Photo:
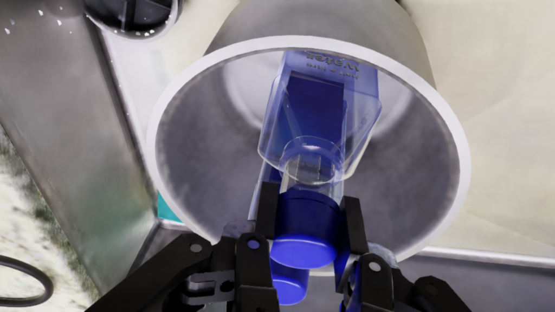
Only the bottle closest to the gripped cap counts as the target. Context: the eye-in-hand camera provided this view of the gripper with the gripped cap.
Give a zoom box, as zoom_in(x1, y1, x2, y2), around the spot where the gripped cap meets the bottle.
zoom_in(250, 130, 390, 270)
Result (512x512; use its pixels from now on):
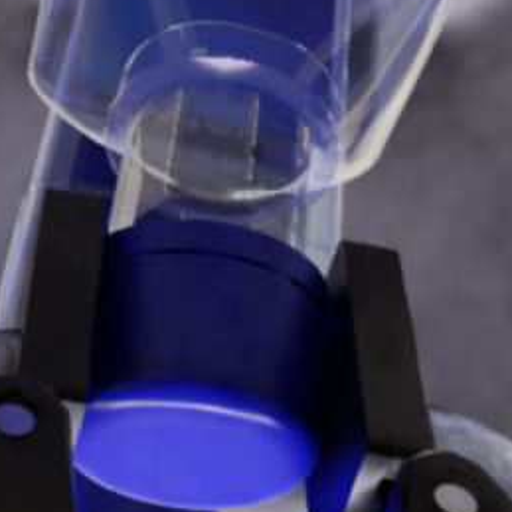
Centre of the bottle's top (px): (205, 261)
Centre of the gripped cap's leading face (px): (200, 292)
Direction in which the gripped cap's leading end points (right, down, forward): [0.12, -0.77, 0.62]
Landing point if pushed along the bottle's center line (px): (204, 260)

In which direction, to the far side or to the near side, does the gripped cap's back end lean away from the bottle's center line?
Far side

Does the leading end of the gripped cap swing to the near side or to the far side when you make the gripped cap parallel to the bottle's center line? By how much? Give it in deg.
Far side, 10 degrees

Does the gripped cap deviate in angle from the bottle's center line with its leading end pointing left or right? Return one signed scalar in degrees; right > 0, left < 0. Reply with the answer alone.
-2

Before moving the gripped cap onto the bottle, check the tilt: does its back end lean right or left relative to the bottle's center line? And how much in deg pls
Right, 2 degrees
